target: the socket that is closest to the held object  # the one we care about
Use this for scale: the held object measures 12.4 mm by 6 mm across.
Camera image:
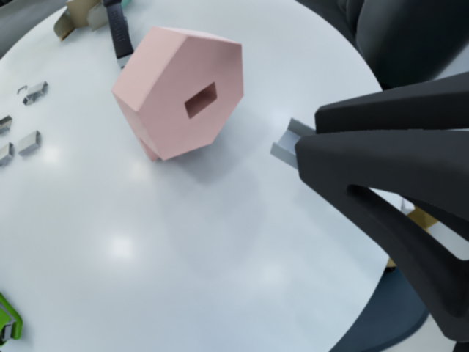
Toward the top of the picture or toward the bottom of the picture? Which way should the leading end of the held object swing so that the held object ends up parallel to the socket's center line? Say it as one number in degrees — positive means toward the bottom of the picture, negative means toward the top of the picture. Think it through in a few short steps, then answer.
Leading end at [280, 135]
10 mm back along its center line: [310, 152]
If it were straight, that would be at [308, 153]
The difference has a component of 2.2 px toward the top of the picture
At about 3.41 px/mm, that's 2.2 / 3.41 = 0.6 mm
Its tail end leans asin(0.6 / 10) = 3° that way, so its leading end points toward the bottom of the picture
=> -3
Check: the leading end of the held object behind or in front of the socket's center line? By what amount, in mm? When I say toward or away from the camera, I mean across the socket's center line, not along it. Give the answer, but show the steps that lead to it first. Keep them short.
Leading end at [280, 135], socket at [201, 100]
Gap along the axis ≈ 35.7 mm
Pushed straight in, it lands at [200, 88]
Its miss has a component of 7.1 px toward the viewer
Scale that way ≈ 1.67 px/mm
Offset = 7.1 / 1.67 = 4.3 mm
=> in front, 4.3 mm
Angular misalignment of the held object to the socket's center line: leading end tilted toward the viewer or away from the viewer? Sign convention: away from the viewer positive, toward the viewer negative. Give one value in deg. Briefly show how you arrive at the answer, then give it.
Leading end at [280, 135]
10 mm back along its center line: [310, 152]
If it were straight, that would be at [308, 153]
The difference has a component of 0.8 px away from the viewer
At about 0.53 px/mm, that's 0.8 / 0.53 = 1.5 mm
Its tail end leans asin(1.5 / 10) = 9° that way, so its leading end points toward the viewer
=> -9
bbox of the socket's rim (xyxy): [184, 81, 217, 119]
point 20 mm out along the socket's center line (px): [240, 123]
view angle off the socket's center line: 51 degrees
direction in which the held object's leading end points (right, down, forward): [-0.83, -0.51, 0.23]
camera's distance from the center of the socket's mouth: 8.8 cm
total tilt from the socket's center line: 9 degrees
